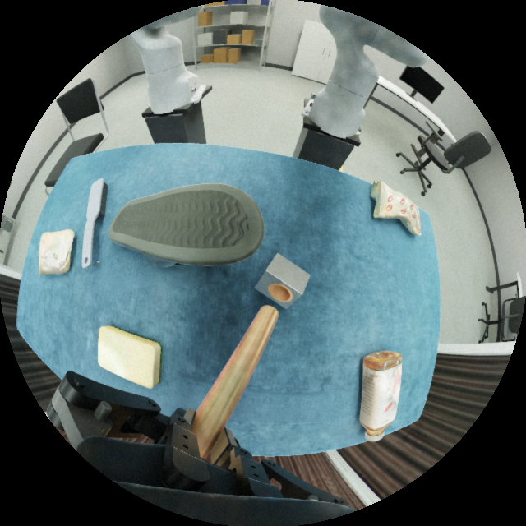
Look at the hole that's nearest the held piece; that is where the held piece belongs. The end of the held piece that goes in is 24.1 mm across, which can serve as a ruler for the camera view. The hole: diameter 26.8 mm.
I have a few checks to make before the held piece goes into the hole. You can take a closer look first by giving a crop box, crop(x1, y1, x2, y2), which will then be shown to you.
crop(200, 240, 340, 380)
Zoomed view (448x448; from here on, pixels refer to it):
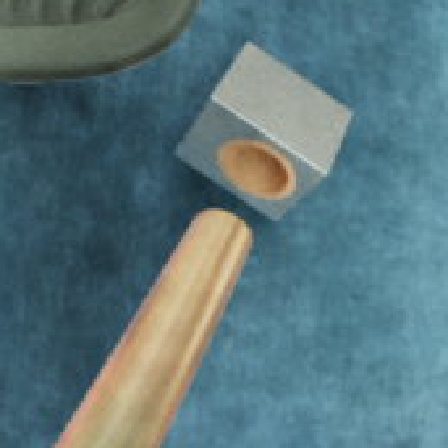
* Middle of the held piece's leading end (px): (222, 232)
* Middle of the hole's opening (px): (256, 170)
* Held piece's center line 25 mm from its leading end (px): (198, 280)
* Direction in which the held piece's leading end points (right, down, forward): [0.36, -0.46, 0.81]
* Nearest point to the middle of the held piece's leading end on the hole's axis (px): (225, 226)
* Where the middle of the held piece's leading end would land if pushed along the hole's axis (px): (252, 176)
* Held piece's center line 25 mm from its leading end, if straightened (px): (192, 286)
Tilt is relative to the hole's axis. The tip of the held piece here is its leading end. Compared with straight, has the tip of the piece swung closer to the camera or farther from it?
farther
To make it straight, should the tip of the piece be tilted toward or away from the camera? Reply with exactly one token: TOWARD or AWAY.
TOWARD
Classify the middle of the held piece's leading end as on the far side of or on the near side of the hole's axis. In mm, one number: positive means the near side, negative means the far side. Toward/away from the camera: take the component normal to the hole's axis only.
-4.6
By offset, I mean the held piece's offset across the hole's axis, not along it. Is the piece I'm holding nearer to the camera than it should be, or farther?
It's farther than it should be.
